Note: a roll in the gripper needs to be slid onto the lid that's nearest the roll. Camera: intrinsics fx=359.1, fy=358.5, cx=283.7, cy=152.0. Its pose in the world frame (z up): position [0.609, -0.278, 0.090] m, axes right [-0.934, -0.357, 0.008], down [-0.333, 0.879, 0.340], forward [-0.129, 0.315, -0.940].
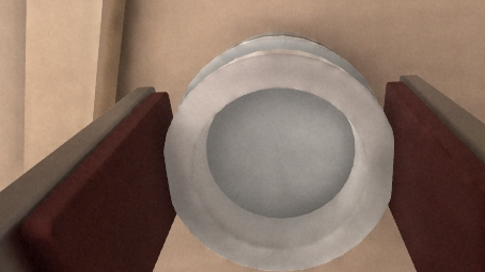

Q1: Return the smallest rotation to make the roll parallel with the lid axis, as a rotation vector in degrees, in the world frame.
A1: [0, 0, 0]
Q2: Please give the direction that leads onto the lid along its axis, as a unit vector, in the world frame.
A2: [0.00, 0.00, -1.00]
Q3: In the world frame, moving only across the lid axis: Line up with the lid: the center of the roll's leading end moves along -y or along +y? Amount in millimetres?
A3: -y, 0.1 mm
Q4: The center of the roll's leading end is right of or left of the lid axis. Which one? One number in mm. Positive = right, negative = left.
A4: 0.3
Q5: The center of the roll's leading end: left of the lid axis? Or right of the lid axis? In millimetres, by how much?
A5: right, 0.3 mm
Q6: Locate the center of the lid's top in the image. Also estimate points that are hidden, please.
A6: (279, 150)
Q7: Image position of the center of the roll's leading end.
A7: (280, 152)
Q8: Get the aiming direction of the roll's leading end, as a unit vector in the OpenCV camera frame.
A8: [0.00, -0.34, 0.94]
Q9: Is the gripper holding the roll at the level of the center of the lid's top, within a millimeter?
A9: yes
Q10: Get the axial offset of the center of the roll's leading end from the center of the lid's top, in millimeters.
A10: 0.8 mm
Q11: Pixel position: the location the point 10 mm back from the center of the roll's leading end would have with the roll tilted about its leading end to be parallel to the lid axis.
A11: (280, 169)
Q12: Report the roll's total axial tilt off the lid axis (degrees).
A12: 0 degrees
